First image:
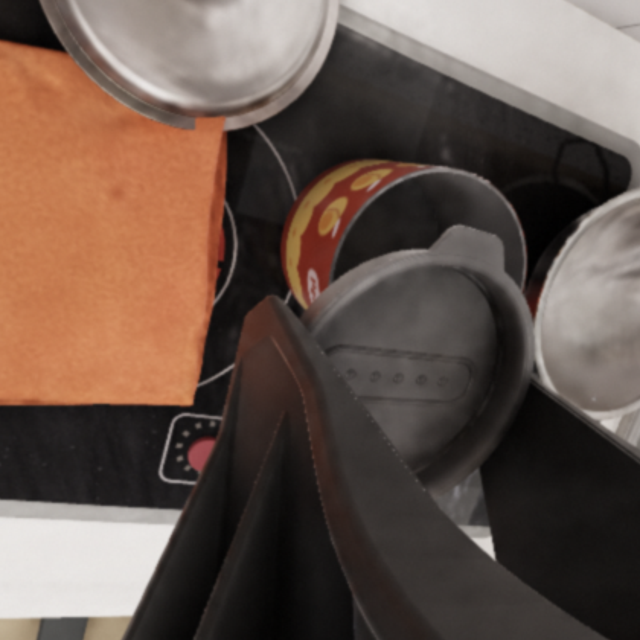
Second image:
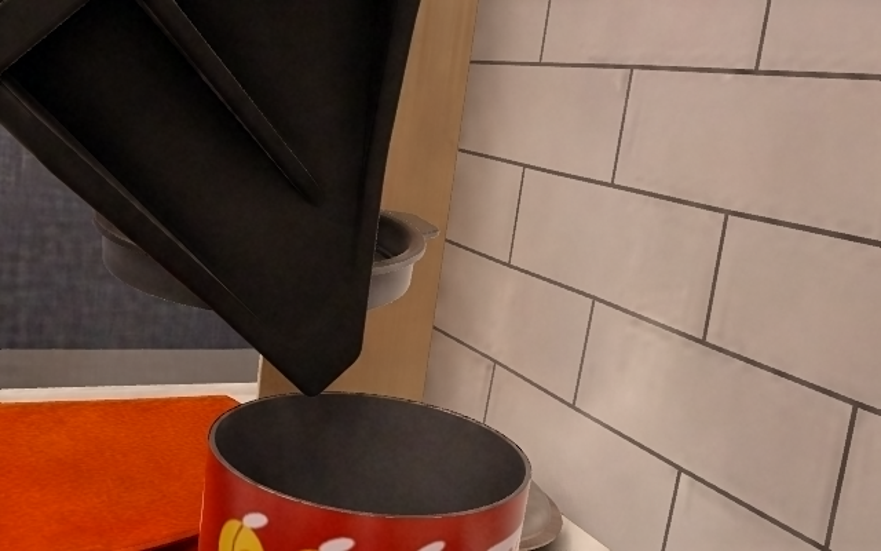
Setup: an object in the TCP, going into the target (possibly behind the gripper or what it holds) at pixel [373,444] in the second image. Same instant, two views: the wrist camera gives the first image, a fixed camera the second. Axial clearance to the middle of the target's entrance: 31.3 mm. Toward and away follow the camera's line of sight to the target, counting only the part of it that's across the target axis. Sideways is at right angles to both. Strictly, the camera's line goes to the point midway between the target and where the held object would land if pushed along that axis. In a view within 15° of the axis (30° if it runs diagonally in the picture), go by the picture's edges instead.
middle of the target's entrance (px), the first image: (433, 282)
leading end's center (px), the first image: (395, 375)
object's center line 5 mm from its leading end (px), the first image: (406, 385)
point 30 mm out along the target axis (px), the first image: (493, 312)
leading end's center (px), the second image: (261, 266)
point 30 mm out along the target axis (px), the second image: (392, 300)
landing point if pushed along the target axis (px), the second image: (245, 411)
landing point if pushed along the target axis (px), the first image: (347, 332)
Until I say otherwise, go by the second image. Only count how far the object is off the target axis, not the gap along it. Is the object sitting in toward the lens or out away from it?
out
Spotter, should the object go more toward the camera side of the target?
Yes
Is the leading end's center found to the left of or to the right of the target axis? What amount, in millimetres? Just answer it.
left, 27 mm
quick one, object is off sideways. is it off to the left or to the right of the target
to the left
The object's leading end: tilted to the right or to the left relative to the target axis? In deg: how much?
right, 1 degree
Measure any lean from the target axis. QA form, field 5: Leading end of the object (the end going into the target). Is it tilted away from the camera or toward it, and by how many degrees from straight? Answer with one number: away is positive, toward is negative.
7°
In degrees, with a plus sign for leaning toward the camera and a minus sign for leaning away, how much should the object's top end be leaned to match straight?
-7°
